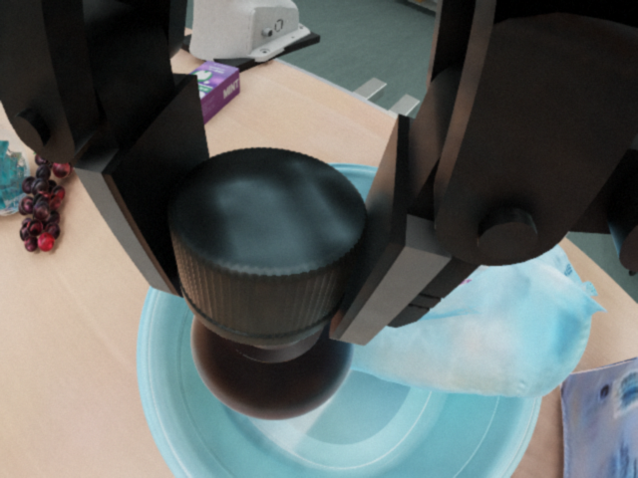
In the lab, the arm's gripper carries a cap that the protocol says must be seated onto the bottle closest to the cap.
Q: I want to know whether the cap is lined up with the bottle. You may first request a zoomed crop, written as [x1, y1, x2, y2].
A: [120, 150, 420, 450]
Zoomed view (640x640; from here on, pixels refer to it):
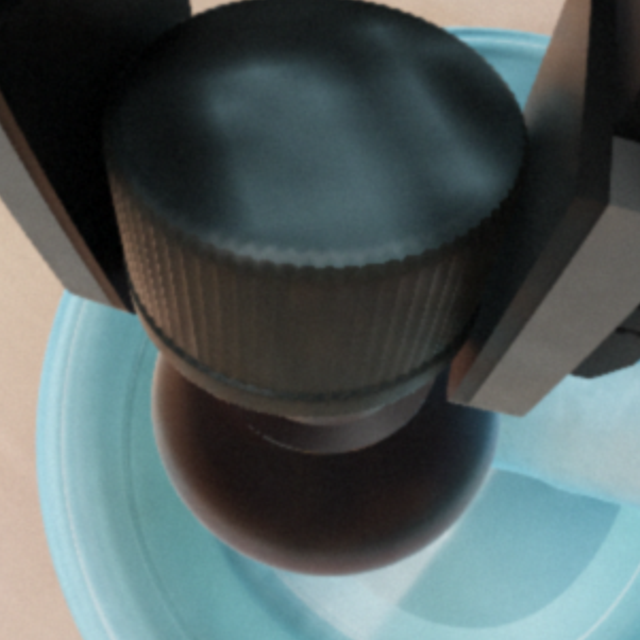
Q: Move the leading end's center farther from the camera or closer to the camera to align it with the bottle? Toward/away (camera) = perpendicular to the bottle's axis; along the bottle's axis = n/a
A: Farther
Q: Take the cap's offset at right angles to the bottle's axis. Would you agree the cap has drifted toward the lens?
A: Yes
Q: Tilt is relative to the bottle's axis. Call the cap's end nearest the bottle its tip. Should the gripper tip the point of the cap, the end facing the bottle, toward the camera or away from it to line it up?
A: Away from it
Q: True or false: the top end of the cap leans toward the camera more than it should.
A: False
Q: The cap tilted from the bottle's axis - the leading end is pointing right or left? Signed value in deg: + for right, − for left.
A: -3
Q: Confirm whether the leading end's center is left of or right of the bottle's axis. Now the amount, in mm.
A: 1.7 mm left
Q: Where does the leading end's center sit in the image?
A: [307, 256]
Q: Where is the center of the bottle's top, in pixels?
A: [324, 336]
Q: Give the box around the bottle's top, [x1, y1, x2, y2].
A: [207, 232, 441, 451]
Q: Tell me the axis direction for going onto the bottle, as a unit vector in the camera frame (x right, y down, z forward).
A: [-0.13, 0.51, 0.85]
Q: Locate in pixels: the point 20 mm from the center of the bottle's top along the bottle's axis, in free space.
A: [324, 277]
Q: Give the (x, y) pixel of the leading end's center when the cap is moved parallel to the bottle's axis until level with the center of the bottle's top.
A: [313, 371]
